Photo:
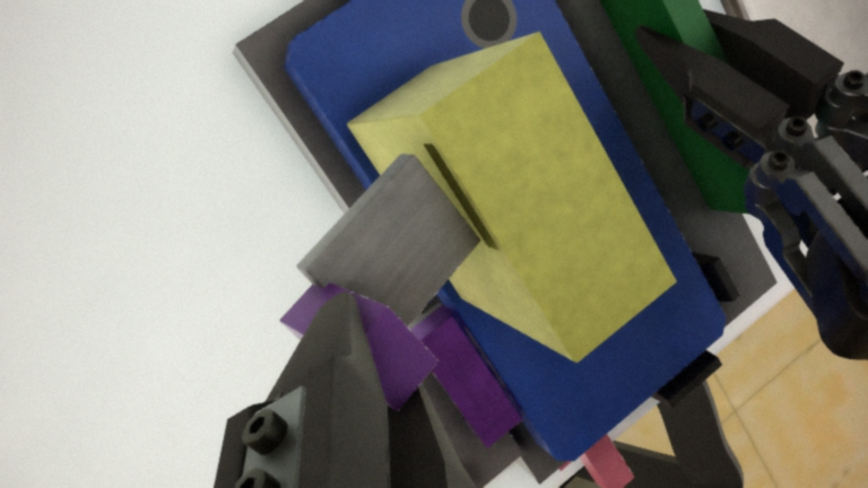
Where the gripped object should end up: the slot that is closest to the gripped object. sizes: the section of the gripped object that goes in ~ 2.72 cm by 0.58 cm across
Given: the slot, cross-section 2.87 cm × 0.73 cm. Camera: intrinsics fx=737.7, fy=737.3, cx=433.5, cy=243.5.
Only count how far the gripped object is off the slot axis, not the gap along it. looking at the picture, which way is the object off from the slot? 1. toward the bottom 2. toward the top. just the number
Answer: 2
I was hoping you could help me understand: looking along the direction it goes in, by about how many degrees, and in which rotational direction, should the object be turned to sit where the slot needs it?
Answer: 10° counterclockwise
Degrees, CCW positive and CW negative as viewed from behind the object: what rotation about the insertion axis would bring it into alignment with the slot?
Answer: 10°
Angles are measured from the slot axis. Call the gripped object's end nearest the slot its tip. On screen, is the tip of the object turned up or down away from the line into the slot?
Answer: up
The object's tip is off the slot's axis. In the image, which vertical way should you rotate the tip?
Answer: Down
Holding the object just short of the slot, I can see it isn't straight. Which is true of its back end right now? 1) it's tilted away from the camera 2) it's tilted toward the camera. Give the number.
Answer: 2
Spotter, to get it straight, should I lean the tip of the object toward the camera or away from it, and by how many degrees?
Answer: Toward the camera, 7°
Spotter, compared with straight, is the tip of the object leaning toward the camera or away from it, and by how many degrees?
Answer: Away from the camera, 7°
